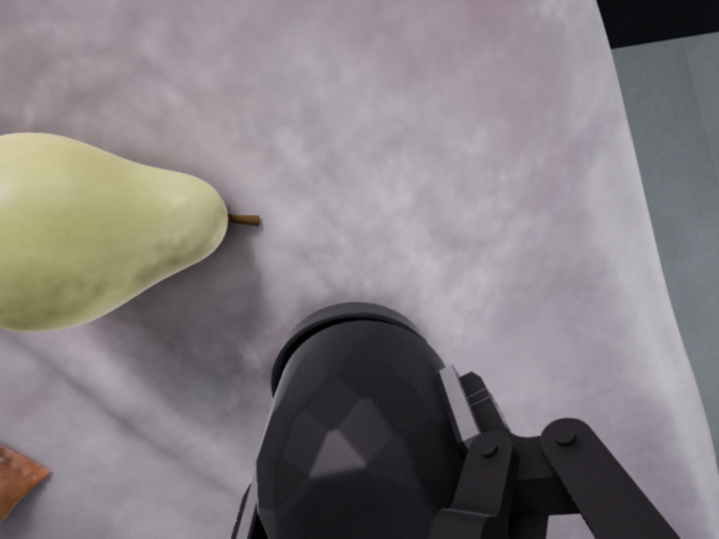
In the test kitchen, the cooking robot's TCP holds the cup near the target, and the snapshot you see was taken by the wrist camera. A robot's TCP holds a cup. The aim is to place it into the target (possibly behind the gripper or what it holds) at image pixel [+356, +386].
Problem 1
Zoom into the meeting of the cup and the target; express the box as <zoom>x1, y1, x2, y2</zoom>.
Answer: <zoom>170, 149, 560, 539</zoom>
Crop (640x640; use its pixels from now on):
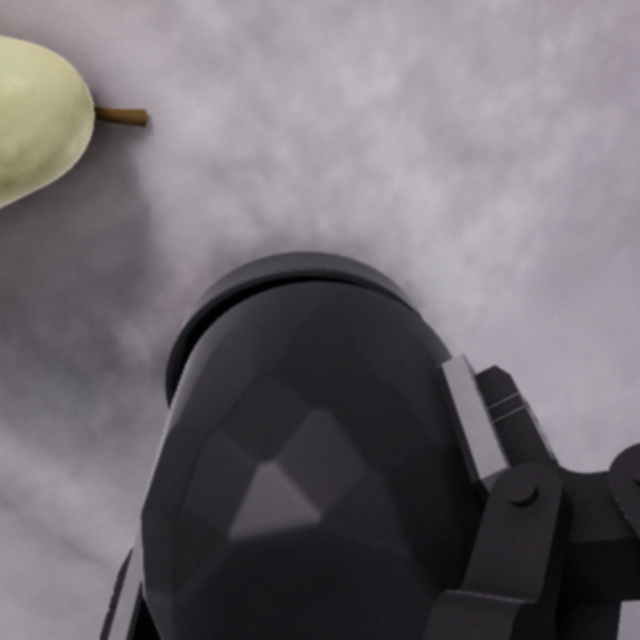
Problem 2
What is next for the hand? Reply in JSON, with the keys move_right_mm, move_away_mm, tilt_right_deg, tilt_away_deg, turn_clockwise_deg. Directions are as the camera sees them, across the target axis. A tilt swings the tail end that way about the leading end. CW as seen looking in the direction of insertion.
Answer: {"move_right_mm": -3.9, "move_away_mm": 9.9, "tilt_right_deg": 4, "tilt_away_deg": 8, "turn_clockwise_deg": 0}
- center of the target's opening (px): (305, 390)
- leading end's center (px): (320, 414)
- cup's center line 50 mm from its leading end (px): (315, 563)
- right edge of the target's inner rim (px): (435, 381)
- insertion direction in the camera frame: [-0.04, -0.40, 0.92]
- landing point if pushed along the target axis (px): (316, 362)
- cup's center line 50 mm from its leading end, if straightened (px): (335, 590)
